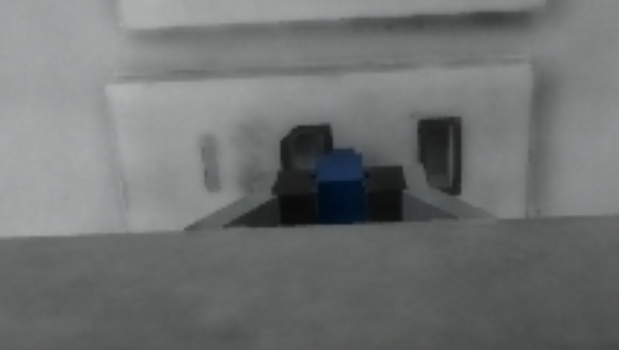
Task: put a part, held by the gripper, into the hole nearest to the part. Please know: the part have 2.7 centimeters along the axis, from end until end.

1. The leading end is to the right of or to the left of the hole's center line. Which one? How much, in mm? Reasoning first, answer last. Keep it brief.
Leading end at [342, 176], hole at [308, 163]
Gap along the axis ≈ 3.5 mm
Pushed straight in, it lands at [342, 171]
Its miss has a component of 35.1 px right
Scale that way ≈ 3.55 px/mm
Offset = 35.1 / 3.55 = 9.9 mm
Final answer: Right, 9.9 mm
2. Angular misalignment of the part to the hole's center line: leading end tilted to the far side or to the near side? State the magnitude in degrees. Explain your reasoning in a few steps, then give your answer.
If it were straight, the part would be seen about 25° from end-on
It's seen about 23° from end-on
Its back end leans 25 - 23 = 2° to the near side, so its leading end points to the far side
Final answer: Far side, 2 deg
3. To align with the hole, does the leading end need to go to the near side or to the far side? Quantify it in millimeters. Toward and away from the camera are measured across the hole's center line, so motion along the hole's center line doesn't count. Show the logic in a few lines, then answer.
Leading end at [342, 176], hole at [308, 163]
Gap along the axis ≈ 3.5 mm
Pushed straight in, it lands at [342, 171]
Its miss has a component of 4.2 px to the far side
Scale that way ≈ 3.24 px/mm
Offset = 4.2 / 3.24 = 1.3 mm
Final answer: Near side, 1.3 mm
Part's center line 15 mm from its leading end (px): [342, 199]
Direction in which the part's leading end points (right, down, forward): [0.03, -0.31, 0.95]
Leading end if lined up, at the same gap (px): [307, 168]
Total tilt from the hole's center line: 2 deg
